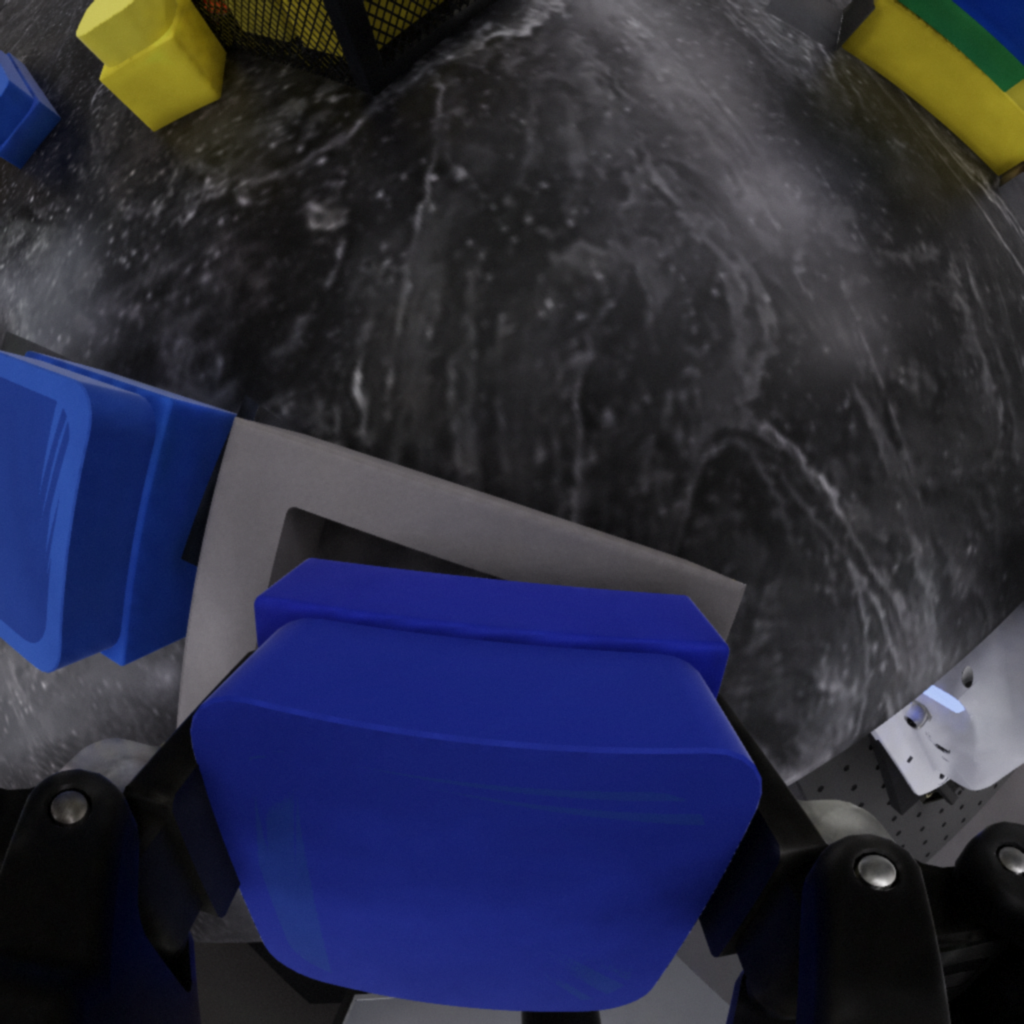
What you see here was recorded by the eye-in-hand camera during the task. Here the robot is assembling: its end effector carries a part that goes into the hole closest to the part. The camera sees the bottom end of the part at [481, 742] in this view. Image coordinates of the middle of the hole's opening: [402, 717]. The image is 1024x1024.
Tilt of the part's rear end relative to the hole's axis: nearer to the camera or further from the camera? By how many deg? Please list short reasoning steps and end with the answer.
Leading end at [481, 742]
30 mm back along its center line: [465, 871]
If it were straight, that would be at [469, 848]
The difference has a component of 25.7 px further from the camera
At about 5.4 px/mm, that's 25.7 / 5.4 = 4.8 mm
Its rear end leans asin(4.8 / 30) = 9° that way, so its leading end points nearer to the camera
Final answer: further, 9 degrees
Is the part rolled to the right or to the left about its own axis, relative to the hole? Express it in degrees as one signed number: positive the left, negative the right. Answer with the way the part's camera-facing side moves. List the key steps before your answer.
Across its leading end, its midline runs from [313, 716] to [653, 751]
Matched to the hole, that would run from [314, 686] to [641, 779]
So it's rolled about 13° to the left
Final answer: +13
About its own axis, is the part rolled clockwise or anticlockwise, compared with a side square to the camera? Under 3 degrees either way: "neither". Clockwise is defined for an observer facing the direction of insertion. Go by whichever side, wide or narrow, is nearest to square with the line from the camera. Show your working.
Across its leading end, its midline runs from [313, 716] to [653, 751]
Square to the camera, that would run from [313, 712] to [652, 755]
So it's rolled about 2° anticlockwise
Final answer: neither
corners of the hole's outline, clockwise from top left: [288, 504], [621, 615], [509, 875], [235, 779]
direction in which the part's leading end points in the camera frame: [0.02, -0.20, 0.98]
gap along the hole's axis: 6.6 mm
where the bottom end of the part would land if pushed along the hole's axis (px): [483, 726]
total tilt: 9 degrees
